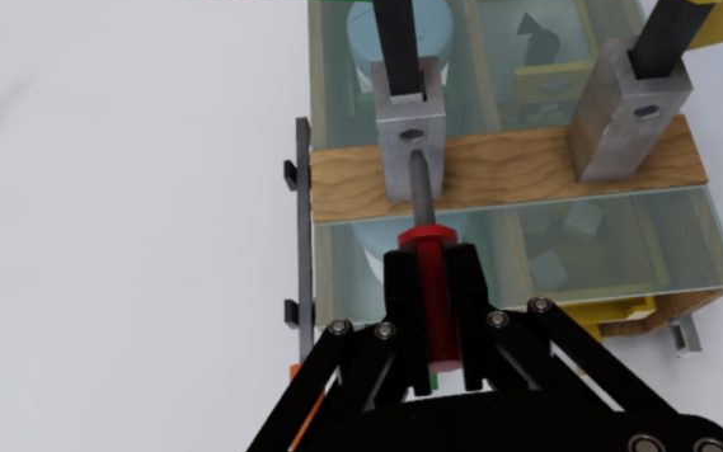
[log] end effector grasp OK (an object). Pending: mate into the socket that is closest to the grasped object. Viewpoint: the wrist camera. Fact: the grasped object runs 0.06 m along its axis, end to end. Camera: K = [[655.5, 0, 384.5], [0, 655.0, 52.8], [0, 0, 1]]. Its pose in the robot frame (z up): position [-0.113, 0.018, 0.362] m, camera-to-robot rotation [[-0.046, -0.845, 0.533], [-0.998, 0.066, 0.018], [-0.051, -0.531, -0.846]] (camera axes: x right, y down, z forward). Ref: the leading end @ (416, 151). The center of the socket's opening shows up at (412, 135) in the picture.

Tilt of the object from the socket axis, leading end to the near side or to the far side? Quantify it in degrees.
Far side, 7°

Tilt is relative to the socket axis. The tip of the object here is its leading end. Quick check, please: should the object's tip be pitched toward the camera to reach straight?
Yes

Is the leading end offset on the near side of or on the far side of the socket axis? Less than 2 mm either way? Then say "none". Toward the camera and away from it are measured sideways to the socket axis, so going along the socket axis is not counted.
Far side

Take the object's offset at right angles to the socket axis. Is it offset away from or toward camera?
Away

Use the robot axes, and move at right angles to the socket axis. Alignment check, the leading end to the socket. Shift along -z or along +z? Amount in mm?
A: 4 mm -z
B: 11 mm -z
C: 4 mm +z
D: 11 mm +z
C

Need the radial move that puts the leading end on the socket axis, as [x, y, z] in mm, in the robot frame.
[0.0, 0.8, 4.1]

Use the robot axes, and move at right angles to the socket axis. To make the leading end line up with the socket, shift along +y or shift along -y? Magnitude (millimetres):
+y, 1 mm

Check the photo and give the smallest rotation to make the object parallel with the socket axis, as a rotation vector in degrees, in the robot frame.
[0, -7, 0]

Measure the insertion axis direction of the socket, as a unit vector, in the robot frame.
[1.00, 0.04, 0.00]
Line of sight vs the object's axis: 60°
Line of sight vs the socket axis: 65°
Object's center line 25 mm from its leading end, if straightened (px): (426, 234)
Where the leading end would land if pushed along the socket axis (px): (414, 141)
